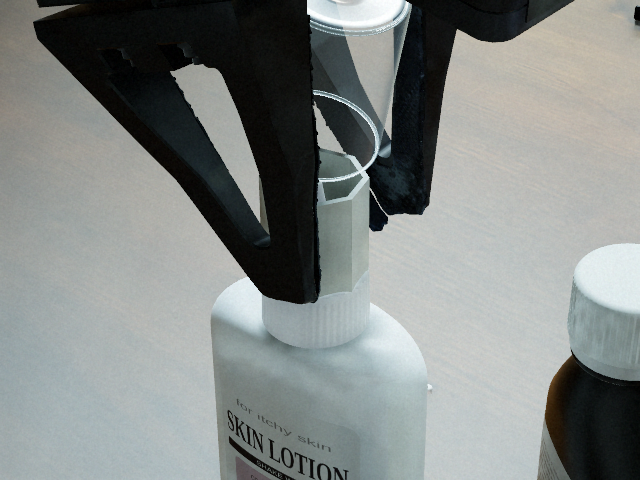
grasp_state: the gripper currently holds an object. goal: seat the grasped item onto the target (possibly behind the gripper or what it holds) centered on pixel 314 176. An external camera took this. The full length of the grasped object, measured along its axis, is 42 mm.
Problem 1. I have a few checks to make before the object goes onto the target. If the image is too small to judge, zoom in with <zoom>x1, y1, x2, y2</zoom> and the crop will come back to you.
<zoom>110, 0, 460, 350</zoom>
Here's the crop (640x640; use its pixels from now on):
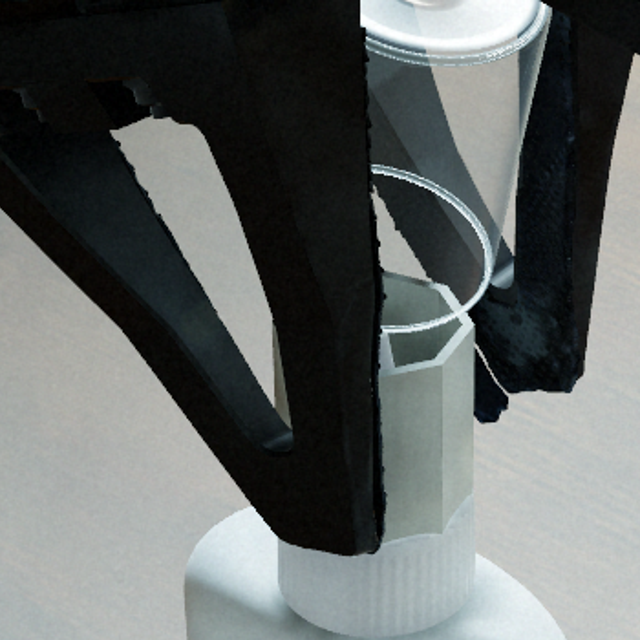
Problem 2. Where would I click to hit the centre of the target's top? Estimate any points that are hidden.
x=373, y=323
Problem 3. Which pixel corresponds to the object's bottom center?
x=370, y=247
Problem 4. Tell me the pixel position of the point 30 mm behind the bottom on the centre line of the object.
x=409, y=59
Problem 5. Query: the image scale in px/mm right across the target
7.9
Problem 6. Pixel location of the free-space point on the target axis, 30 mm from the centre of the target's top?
x=370, y=115
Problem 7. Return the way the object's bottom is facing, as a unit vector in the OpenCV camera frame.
[-0.16, 0.70, 0.70]
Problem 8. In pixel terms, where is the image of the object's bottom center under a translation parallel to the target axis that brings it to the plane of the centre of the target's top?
x=371, y=325
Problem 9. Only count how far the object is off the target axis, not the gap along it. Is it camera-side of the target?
Yes.
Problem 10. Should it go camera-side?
No.
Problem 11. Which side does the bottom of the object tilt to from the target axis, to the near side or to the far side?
Far side
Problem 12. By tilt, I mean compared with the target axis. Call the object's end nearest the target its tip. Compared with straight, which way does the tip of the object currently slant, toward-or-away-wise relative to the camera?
Away from the camera
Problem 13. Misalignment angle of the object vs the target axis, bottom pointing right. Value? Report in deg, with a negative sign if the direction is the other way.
-9
